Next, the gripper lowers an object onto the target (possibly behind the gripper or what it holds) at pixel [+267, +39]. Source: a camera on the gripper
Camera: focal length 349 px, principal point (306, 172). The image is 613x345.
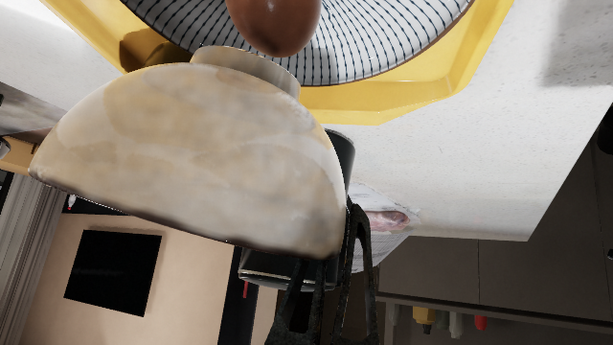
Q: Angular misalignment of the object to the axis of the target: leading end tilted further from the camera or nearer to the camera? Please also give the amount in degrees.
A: nearer, 11 degrees
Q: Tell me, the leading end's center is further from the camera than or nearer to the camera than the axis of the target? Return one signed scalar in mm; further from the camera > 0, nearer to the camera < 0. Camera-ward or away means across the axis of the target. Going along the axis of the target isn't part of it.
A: 4.7
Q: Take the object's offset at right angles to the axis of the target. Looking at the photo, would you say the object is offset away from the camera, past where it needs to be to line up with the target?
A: Yes
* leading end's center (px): (249, 72)
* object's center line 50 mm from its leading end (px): (217, 184)
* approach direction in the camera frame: [0.12, -0.95, 0.29]
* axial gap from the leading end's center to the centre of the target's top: 15.1 mm
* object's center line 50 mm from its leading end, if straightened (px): (228, 183)
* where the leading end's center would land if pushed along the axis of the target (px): (254, 43)
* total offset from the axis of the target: 6.8 mm
